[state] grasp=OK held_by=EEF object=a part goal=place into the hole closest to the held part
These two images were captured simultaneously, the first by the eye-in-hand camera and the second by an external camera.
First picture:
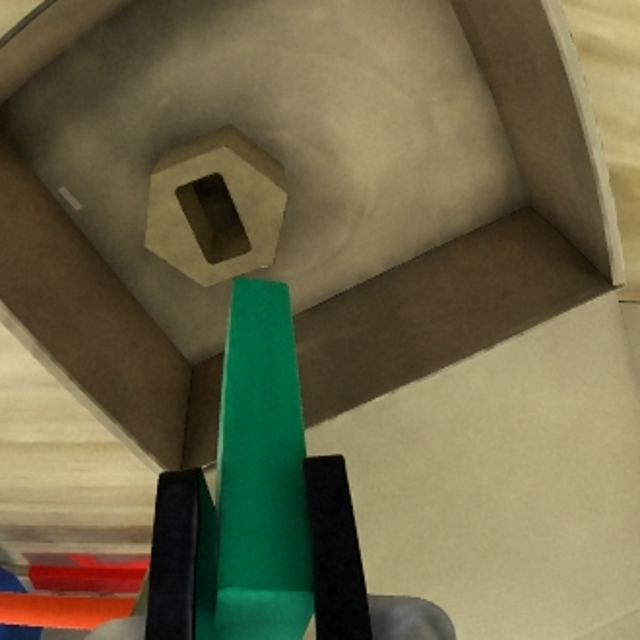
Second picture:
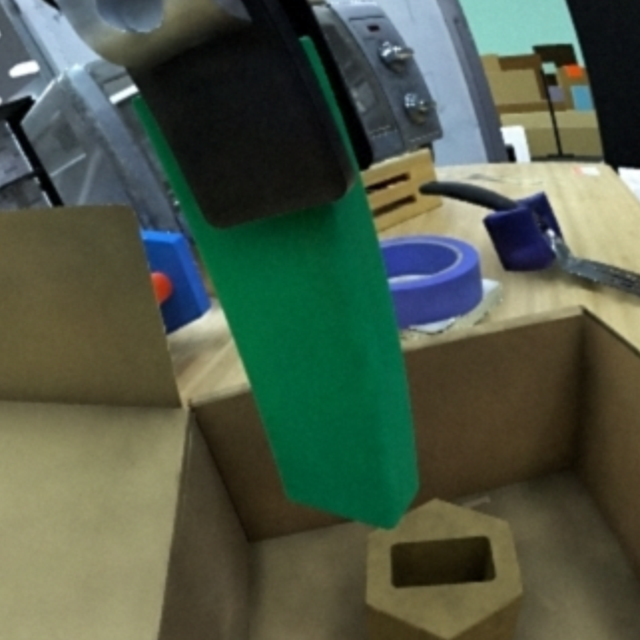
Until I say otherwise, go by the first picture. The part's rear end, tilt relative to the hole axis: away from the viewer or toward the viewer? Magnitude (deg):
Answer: 0 degrees
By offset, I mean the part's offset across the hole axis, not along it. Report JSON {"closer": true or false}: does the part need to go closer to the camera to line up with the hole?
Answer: {"closer": true}
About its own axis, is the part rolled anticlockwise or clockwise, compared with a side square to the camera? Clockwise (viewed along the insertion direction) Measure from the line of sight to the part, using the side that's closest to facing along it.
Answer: clockwise
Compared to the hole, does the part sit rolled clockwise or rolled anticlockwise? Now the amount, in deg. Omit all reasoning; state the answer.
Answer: clockwise, 28 degrees
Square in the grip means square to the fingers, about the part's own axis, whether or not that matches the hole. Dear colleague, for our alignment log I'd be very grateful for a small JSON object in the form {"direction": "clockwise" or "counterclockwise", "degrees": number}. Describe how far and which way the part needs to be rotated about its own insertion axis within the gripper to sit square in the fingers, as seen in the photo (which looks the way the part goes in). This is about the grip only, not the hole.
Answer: {"direction": "counterclockwise", "degrees": 15}
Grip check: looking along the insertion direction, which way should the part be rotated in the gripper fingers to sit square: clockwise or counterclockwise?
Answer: Counterclockwise
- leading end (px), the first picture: (255, 323)
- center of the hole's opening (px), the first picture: (214, 220)
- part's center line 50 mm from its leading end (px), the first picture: (255, 455)
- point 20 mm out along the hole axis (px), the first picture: (209, 245)
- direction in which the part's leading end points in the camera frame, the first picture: [-0.05, -0.64, 0.77]
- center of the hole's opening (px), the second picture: (442, 561)
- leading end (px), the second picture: (351, 492)
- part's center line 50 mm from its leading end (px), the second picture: (299, 282)
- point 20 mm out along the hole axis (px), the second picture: (442, 508)
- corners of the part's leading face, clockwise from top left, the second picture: (316, 459), (421, 485), (392, 533), (283, 499)
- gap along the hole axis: 33.5 mm
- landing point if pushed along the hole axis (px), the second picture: (366, 583)
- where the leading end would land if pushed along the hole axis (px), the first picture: (254, 270)
